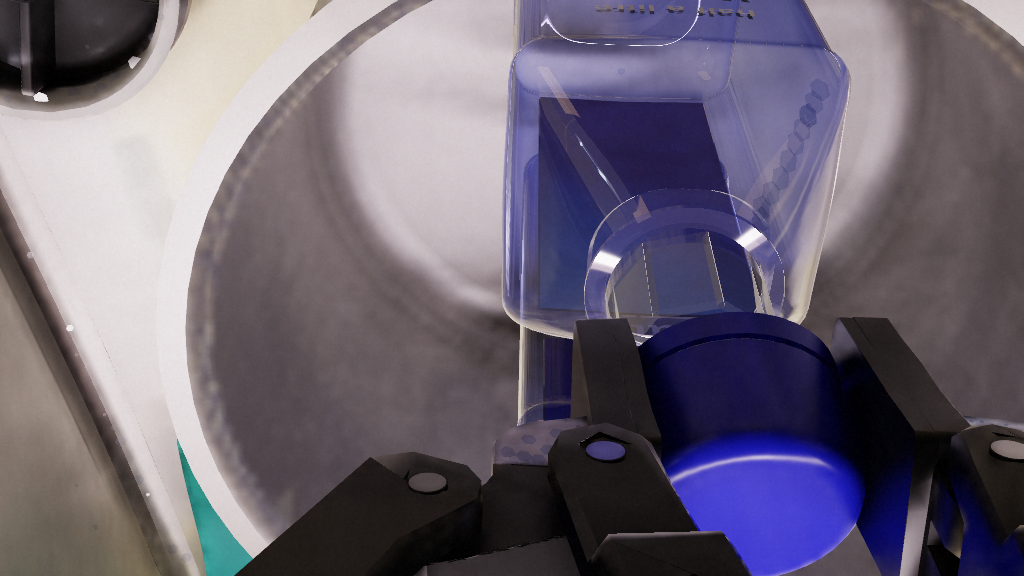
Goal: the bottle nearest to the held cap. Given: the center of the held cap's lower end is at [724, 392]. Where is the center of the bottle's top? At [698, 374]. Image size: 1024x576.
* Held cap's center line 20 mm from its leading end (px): [745, 506]
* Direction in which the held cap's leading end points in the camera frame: [-0.01, -0.68, 0.73]

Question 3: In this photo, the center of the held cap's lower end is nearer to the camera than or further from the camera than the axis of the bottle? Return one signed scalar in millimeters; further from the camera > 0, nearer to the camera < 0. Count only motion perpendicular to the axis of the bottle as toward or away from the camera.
0
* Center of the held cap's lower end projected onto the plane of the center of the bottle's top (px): [719, 370]

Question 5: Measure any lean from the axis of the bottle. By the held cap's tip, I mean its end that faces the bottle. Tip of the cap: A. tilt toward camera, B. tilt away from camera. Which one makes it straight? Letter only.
B
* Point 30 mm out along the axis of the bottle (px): [725, 518]

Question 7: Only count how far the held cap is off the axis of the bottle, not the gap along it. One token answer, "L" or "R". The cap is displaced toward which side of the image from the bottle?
R

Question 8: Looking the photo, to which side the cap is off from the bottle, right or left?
Right
